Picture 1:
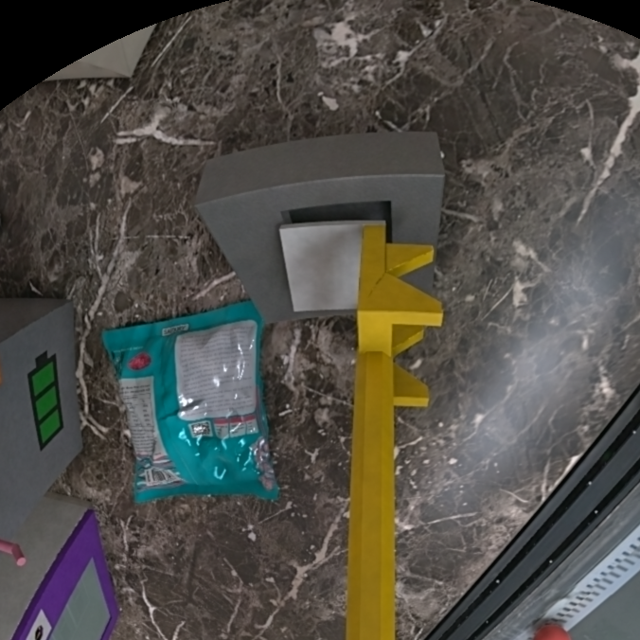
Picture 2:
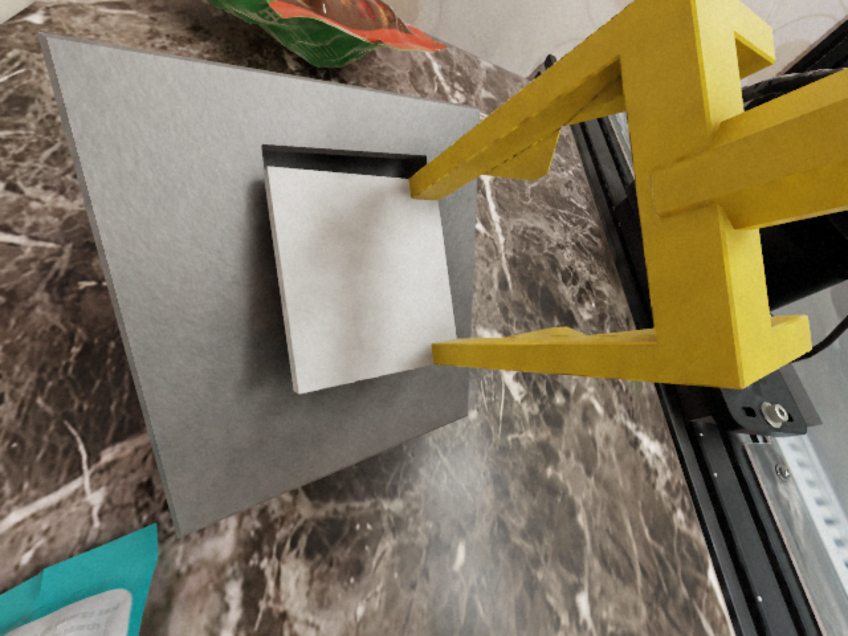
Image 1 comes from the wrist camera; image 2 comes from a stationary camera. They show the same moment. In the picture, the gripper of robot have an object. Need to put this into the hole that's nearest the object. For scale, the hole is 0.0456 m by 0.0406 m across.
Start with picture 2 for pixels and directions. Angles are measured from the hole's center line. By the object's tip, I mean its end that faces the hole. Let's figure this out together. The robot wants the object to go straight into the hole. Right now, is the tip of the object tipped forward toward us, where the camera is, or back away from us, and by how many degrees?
Back away from us, 8.2 degrees.
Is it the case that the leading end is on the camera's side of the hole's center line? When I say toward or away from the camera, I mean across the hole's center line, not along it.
Yes
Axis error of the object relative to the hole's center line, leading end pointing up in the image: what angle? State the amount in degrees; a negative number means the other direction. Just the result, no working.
-17.2
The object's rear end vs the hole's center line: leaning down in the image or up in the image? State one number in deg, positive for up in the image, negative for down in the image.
+17.2
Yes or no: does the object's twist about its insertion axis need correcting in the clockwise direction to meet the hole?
No
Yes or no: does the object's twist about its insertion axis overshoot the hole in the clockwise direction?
Yes
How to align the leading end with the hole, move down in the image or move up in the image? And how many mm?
Up, 5.5 mm
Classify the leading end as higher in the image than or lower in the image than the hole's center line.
Lower
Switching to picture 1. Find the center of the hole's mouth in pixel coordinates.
(342, 240)
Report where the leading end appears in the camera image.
(335, 265)
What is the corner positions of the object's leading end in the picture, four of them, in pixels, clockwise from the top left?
(280, 224), (385, 220), (383, 304), (295, 306)
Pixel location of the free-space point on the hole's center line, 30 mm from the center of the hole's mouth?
(341, 294)
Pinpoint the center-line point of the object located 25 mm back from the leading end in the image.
(331, 298)
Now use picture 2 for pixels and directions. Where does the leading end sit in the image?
(368, 277)
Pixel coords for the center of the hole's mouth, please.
(360, 250)
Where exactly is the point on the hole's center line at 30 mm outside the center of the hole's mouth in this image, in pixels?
(429, 268)
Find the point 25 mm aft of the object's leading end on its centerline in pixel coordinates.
(426, 254)
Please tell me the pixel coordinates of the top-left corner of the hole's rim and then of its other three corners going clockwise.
(260, 144), (426, 155), (426, 321), (287, 353)
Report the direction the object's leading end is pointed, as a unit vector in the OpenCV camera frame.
[-0.52, 0.06, 0.85]
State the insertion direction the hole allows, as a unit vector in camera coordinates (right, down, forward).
[-0.57, -0.26, 0.78]
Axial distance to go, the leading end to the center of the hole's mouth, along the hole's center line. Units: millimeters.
10.2 mm
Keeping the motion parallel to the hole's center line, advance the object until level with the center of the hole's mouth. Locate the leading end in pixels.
(350, 270)
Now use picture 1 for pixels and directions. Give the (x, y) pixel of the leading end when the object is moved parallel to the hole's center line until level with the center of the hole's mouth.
(336, 248)
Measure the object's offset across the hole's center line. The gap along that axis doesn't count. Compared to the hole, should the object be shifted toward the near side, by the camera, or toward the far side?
Toward the near side, 5.1 mm.
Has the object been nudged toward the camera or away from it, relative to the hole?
Away from it
